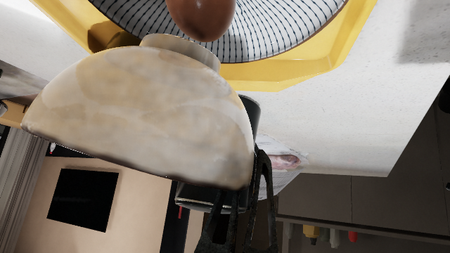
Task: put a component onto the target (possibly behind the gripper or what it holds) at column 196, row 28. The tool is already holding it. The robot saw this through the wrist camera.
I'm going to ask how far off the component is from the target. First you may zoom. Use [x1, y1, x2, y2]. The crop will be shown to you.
[10, 0, 250, 240]
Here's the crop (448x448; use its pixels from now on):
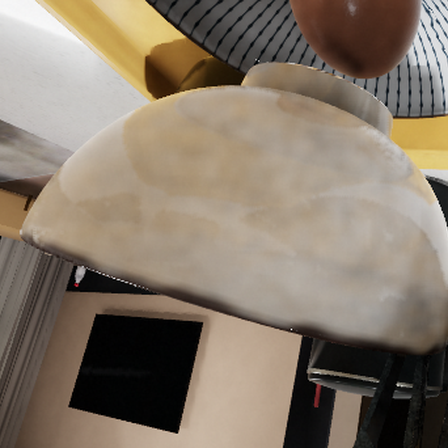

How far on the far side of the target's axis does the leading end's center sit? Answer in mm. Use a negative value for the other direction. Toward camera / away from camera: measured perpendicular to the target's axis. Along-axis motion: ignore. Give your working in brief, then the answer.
Leading end at (322, 99), target at (346, 53)
Gap along the axis ≈ 15.1 mm
Pushed straight on, it lands at (330, 58)
Its miss has a component of 9.0 px farther from the camera
Scale that way ≈ 1.92 px/mm
Offset = 9.0 / 1.92 = 4.7 mm
So: 4.7

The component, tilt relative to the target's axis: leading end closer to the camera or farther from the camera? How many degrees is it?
Closer, 11°

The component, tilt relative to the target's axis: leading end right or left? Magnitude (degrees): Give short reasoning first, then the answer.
Leading end at (322, 99)
50 mm back along its center line: (279, 252)
If it were straight, that would be at (293, 251)
The difference has a component of 14.9 px left
At about 3.47 px/mm, that's 14.9 / 3.47 = 4.3 mm
Its rear end leans asin(4.3 / 50) = 5° that way, so its leading end points right
So: Right, 5°

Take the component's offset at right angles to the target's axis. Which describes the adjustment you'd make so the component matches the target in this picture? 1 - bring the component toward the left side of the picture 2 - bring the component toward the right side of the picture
2
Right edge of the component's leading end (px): (393, 121)
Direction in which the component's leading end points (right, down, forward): [0.24, -0.96, 0.11]
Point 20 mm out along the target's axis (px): (337, 108)
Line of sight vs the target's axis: 54°
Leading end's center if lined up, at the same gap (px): (339, 94)
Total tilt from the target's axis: 12°
